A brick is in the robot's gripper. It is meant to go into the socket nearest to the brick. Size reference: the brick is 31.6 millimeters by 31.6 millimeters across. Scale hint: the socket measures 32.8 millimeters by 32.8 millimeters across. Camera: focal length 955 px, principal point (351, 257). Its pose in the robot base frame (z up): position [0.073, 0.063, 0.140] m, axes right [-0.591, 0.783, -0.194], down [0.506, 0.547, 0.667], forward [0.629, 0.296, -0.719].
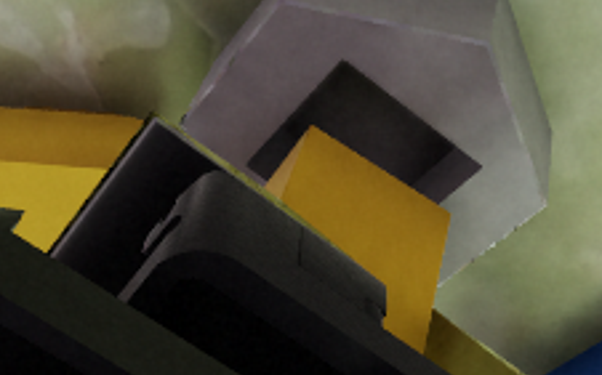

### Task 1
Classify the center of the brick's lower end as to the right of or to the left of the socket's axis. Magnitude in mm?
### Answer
Left, 0.6 mm

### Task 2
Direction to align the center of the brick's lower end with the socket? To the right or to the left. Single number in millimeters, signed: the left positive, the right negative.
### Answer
-0.6

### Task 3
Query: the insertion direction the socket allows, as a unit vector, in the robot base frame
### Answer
[0.00, 0.00, -1.00]

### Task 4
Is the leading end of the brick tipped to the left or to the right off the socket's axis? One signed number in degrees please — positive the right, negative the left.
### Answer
0

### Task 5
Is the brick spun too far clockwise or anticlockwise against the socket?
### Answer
anticlockwise

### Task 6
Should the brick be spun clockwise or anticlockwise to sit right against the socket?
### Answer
clockwise

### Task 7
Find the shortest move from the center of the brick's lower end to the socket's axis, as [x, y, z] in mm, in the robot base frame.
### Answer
[-11.3, -4.2, 0.0]

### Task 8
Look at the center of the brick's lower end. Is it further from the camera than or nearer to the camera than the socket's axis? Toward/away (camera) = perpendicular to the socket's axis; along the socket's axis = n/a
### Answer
Further

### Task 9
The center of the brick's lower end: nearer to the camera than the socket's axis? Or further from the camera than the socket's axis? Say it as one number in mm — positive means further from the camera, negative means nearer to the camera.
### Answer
12.1

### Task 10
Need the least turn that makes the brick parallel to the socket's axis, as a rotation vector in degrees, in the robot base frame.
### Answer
[-1, 0, 0]

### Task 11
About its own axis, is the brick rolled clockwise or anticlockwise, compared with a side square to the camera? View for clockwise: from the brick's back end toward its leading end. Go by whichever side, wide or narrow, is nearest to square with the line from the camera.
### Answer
Clockwise

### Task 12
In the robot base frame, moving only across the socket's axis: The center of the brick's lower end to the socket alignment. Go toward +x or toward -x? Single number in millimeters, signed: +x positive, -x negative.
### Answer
-11.3

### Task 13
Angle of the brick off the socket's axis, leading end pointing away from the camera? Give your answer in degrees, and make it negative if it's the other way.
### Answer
0
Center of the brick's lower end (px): (340, 219)
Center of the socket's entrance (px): (360, 166)
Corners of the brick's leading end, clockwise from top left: (311, 124), (452, 213), (364, 301), (235, 224)
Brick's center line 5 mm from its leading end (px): (334, 235)
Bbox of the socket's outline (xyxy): [244, 58, 483, 257]
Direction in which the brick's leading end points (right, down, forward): [0.20, -0.66, 0.72]
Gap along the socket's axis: 2.6 mm
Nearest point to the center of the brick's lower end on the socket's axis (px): (357, 174)
